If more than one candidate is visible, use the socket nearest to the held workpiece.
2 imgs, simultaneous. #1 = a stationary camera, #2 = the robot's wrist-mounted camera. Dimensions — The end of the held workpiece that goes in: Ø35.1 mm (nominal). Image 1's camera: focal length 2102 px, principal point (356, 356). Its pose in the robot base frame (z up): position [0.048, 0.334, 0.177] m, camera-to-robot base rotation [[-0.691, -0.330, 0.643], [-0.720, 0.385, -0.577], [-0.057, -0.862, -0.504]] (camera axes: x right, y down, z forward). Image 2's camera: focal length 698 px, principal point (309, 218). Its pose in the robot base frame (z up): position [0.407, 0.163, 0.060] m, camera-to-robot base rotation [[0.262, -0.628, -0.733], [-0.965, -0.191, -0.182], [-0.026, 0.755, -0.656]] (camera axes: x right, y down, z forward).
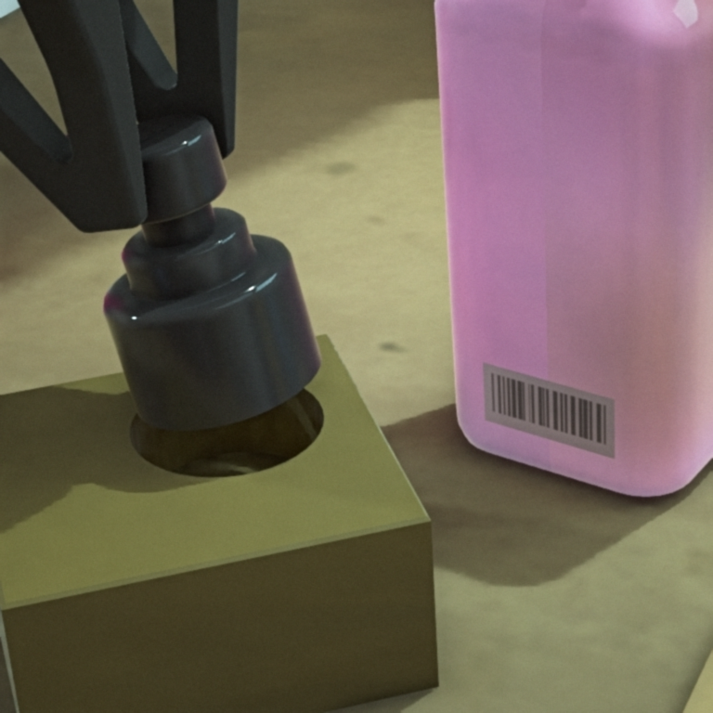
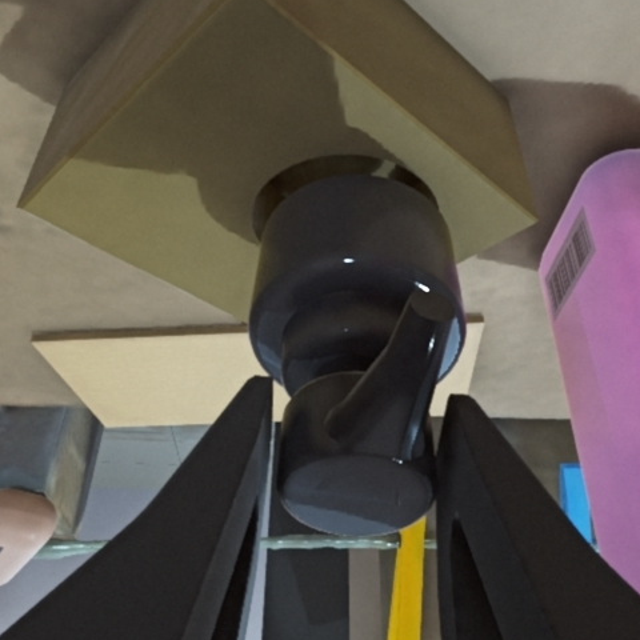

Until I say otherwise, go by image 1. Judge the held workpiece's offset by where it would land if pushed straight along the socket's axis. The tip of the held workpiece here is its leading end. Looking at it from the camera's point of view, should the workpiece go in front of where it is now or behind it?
front
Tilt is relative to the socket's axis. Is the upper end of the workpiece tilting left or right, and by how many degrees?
Left, 11 degrees
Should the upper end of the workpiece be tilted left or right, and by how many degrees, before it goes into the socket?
Right, 11 degrees
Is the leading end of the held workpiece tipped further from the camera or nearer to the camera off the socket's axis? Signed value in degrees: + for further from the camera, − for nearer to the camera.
-6
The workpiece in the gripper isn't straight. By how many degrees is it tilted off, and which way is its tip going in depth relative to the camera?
6°, tip toward the camera
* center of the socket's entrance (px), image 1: (226, 423)
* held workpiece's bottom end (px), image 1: (228, 381)
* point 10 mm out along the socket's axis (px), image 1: (222, 376)
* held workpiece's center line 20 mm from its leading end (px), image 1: (198, 284)
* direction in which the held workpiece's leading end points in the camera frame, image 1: [0.25, 0.88, 0.41]
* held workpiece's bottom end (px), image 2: (355, 254)
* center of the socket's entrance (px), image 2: (344, 222)
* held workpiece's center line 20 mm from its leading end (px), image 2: (356, 332)
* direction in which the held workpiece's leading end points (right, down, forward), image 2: [0.05, -0.60, 0.80]
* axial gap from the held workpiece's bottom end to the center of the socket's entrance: 7.8 mm
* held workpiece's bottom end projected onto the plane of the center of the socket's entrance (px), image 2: (355, 221)
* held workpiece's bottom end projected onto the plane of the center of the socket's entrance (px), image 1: (232, 418)
